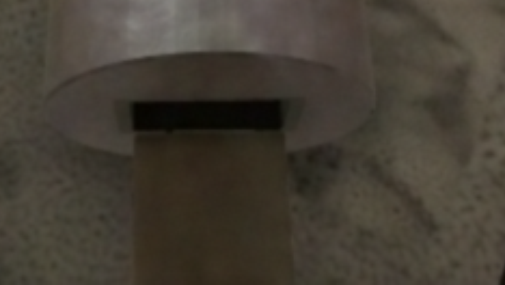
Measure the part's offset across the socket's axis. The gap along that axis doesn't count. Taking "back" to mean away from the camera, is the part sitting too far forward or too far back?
too far back

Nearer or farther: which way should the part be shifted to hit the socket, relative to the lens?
Nearer
